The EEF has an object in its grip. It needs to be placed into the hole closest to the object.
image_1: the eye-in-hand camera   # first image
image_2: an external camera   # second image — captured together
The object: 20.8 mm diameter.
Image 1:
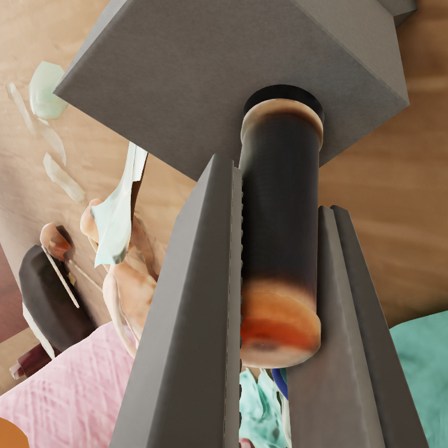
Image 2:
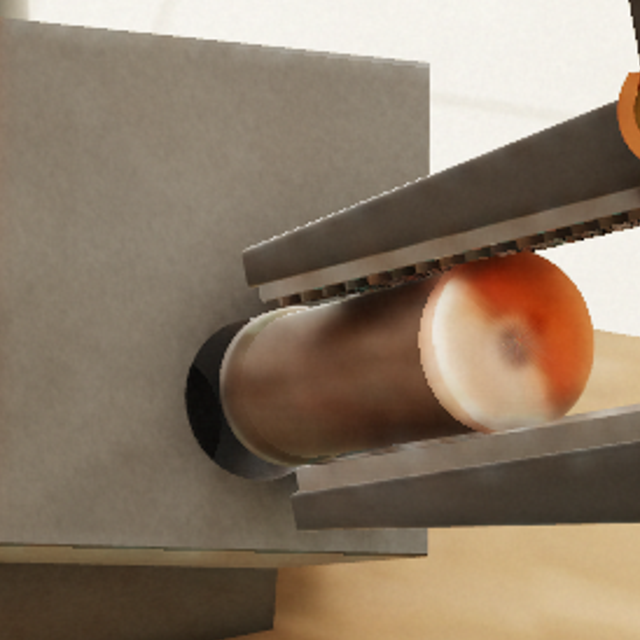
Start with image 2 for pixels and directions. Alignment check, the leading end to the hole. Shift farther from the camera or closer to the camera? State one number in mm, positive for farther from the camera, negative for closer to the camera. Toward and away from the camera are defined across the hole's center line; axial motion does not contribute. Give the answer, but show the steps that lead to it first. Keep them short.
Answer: Image 2: leading end at x=288, y=388, hole at x=259, y=399
Image 1: leading end at x=282, y=129, hole at x=283, y=117
Let g be the gap along the axis, d the offset away from image 2's camera, and s the offset downward in image 2
s ≈ -0.6 mm
In image 2 it looks 4.2 mm out along the axis: 0.45 g + 0.89 d = 4.2
In image 1 it looks 2.9 mm out along the axis: 0.63 g - 0.7 d + 0.33 s = 2.9
Solving: g = 6.5 mm, d = 1.4 mm
So: -1.4

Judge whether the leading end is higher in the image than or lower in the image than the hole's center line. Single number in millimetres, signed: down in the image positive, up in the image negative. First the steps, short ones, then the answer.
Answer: Leading end at x=288, y=388, hole at x=259, y=399
Gap along the axis ≈ 6.5 mm
Pushed straight in, it lands at x=267, y=393
Its miss has a component of 4.7 px up in the image
Scale that way ≈ 7.44 px/mm
Offset = 4.7 / 7.44 = 0.6 mm
So: -0.6

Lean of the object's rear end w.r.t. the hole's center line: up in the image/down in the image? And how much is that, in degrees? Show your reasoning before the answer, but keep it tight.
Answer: Leading end at x=288, y=388
50 mm back along its center line: x=479, y=348
If it were straight, that would be at x=485, y=346
The difference has a component of 1.0 px down in the image
At about 8.71 px/mm, that's 1.0 / 8.71 = 0.1 mm
Its rear end leans asin(0.1 / 50) = 0° that way
So: 0°

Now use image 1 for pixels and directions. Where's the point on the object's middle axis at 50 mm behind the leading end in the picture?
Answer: x=266, y=302

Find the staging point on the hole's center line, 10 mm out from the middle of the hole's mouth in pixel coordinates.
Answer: x=281, y=142

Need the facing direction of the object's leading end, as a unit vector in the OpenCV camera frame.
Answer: [0.04, -0.70, 0.71]

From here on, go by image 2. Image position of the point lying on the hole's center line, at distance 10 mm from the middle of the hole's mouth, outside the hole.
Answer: x=292, y=392

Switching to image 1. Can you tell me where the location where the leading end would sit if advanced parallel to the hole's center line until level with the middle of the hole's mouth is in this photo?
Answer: x=284, y=113
